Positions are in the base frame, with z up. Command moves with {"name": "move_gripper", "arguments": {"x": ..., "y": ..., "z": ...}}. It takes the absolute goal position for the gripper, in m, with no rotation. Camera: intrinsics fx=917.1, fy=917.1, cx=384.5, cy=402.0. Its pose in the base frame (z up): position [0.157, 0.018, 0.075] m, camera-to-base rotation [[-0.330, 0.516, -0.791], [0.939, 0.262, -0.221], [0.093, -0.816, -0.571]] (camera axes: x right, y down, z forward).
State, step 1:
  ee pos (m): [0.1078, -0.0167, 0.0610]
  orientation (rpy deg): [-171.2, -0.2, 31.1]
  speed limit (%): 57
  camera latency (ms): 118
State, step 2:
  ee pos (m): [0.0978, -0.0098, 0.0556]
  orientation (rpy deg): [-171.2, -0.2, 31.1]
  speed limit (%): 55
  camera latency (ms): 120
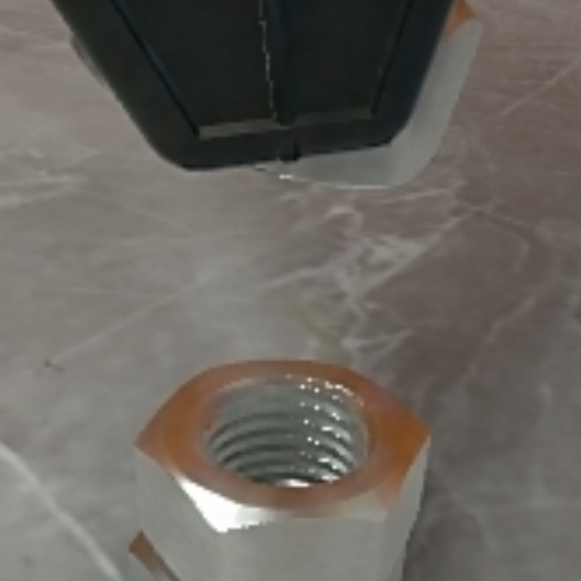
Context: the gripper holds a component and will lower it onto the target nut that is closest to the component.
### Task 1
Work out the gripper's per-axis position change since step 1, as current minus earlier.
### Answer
[-0.0100, 0.0069, -0.0054]
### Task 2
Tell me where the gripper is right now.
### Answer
[0.0978, -0.0098, 0.0556]
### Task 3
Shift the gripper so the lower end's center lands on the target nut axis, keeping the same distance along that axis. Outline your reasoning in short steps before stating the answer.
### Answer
Now at [0.0978, -0.0098, 0.0556]
Move by [-0.0008, 0.0025, 0.0000]
x: 0.0978 - 0.0008 = 0.0970
y: -0.0098 + 0.0025 = -0.0073
z: 0.0556 + 0.0000 = 0.0556
So: {"name": "move_gripper", "arguments": {"x": 0.0970, "y": -0.0073, "z": 0.0556}}
